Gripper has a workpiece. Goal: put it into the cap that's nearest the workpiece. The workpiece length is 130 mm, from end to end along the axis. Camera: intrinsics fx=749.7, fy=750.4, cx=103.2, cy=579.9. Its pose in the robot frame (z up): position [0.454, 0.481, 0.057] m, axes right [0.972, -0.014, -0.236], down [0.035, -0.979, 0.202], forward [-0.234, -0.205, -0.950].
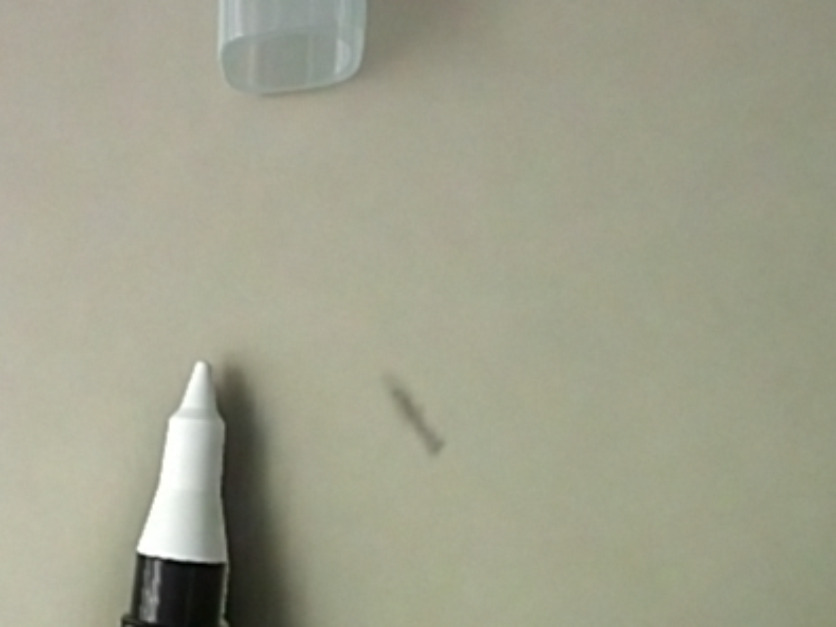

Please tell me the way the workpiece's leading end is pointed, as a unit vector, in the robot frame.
[0.09, 0.99, -0.09]
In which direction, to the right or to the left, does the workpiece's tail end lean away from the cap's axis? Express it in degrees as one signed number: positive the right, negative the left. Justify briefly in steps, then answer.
Leading end at [204, 359]
20 mm back along its center line: [179, 583]
If it were straight, that would be at [201, 581]
The difference has a component of 21.3 px to the left
At about 10.87 px/mm, that's 21.3 / 10.87 = 2.0 mm
Its tail end leans asin(2.0 / 20) = 6° that way, so its leading end points to the right
Answer: -6
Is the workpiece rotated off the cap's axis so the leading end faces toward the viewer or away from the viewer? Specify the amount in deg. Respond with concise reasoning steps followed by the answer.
If it were straight, the workpiece would be seen about 86° from end-on
It's seen about 81° from end-on
Its tail end leans 86 - 81 = 5° toward the viewer, so its leading end points away from the viewer
Answer: 5° away
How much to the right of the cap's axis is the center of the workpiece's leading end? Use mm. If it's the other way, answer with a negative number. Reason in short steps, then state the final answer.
Leading end at [204, 359], cap at [290, 62]
Gap along the axis ≈ 21.0 mm
Pushed straight in, it lands at [207, 92]
Its miss has a component of 82.7 px to the left
Scale that way ≈ 13.0 px/mm
Offset = 82.7 / 13.0 = 6.4 mm
Answer: -6.4
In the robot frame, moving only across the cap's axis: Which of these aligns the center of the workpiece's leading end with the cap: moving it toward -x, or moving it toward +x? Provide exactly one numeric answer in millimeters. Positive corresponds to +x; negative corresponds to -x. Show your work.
Move to the right ≈ 6.4 mm, along [1.00, 0.00, -0.06]
Move away from the viewer ≈ -3.9 mm, along [-0.06, 0.01, -1.00]
x: 6.4 × 1.0 + -3.9 × -0.06 = 6.6 mm
Answer: 6.6
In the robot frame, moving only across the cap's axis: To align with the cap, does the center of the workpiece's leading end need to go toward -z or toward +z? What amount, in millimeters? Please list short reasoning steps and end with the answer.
Move to the right ≈ 6.4 mm, along [1.00, 0.00, -0.06]
Move away from the viewer ≈ -3.9 mm, along [-0.06, 0.01, -1.00]
z: 6.4 × -0.06 + -3.9 × -1.0 = 3.5 mm
Answer: 3.5 mm +z
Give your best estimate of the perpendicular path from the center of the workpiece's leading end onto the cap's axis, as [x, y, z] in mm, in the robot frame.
[6.6, 0.0, 3.5]
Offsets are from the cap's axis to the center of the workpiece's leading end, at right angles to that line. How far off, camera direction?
3.9 mm too far from the camera.
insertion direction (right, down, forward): [-0.02, -0.98, -0.21]
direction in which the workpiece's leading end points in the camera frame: [0.10, -0.99, -0.14]
